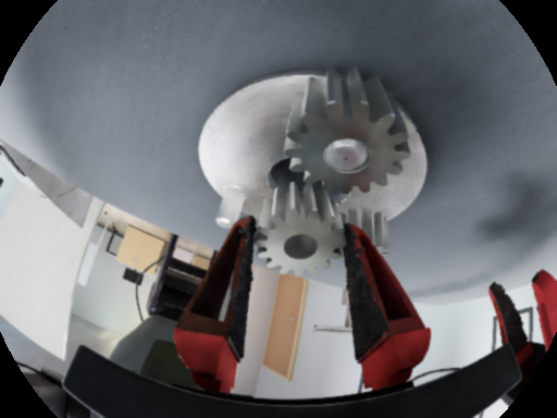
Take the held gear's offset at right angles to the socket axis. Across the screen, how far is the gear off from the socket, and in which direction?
3.7 mm to the left

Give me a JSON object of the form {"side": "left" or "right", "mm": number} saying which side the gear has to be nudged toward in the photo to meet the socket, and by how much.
{"side": "right", "mm": 3.7}

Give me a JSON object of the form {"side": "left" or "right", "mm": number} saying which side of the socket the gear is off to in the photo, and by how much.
{"side": "left", "mm": 3.7}

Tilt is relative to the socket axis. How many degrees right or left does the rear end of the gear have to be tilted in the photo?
7° left.

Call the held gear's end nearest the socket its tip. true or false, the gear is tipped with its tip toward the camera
false
